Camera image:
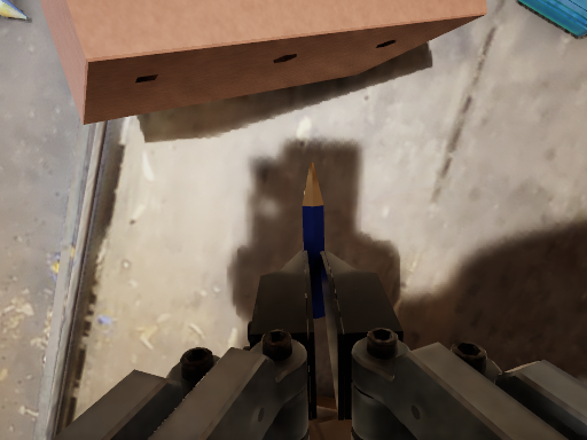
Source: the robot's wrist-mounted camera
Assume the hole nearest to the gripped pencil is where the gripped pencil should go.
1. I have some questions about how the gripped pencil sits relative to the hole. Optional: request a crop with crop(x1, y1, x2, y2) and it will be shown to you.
crop(210, 0, 520, 310)
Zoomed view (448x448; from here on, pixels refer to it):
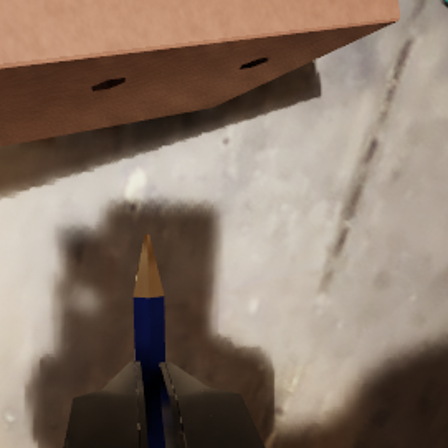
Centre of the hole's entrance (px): [108, 84]
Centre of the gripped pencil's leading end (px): [147, 234]
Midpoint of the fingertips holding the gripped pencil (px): [149, 370]
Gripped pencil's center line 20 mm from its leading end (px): [149, 322]
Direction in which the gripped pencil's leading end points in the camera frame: [-0.03, -0.98, -0.21]
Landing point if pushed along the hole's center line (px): [106, 74]
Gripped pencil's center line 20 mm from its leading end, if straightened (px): [168, 320]
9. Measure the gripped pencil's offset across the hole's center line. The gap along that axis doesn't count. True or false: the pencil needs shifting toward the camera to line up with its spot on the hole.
False
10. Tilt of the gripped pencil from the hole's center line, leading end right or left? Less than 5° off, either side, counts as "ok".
Right
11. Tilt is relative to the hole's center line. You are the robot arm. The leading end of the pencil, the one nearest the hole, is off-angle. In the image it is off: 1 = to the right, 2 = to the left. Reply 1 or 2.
1
